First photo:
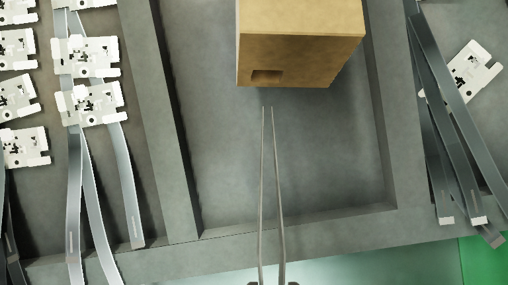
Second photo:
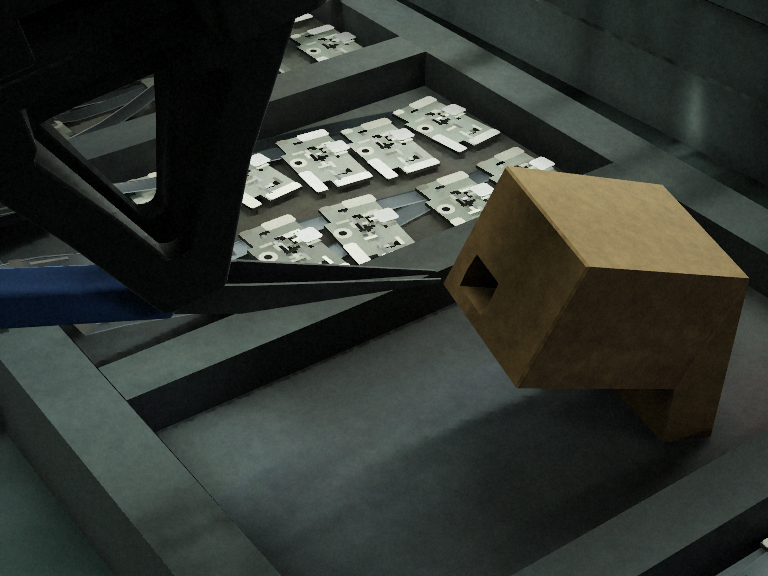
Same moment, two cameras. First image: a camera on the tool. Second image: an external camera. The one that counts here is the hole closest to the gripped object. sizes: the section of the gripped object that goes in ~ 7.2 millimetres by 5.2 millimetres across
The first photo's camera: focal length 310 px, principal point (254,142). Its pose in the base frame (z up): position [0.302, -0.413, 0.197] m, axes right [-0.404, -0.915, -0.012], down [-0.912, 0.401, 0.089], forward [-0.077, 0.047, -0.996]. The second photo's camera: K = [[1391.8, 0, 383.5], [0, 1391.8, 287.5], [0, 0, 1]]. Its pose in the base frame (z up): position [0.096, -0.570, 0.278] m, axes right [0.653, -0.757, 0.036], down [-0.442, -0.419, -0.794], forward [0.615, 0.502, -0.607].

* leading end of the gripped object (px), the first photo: (267,106)
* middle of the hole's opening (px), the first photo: (266,76)
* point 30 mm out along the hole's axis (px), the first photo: (269,155)
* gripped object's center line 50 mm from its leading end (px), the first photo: (270,252)
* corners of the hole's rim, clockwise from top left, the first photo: (252,69), (284,70), (280,82), (250,82)
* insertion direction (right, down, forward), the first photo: [-0.02, -0.96, 0.27]
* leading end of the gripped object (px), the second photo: (437,276)
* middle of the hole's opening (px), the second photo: (478,284)
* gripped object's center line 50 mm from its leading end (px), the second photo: (239,285)
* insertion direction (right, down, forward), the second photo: [0.82, 0.04, 0.57]
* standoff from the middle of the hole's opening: 12.6 mm
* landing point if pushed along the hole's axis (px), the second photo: (480,278)
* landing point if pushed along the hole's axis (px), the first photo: (266,74)

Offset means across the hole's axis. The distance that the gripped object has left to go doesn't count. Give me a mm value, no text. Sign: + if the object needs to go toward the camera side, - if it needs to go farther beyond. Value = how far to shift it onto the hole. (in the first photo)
-1.5

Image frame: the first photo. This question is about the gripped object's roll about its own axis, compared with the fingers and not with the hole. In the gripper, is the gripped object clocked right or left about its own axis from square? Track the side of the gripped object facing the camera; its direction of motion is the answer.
right

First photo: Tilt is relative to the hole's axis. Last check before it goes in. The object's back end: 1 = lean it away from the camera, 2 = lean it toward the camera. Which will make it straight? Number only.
2

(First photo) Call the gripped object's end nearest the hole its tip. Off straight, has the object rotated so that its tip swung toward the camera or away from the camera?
Toward the camera

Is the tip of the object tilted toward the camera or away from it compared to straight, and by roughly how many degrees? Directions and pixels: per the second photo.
Toward the camera, 4°
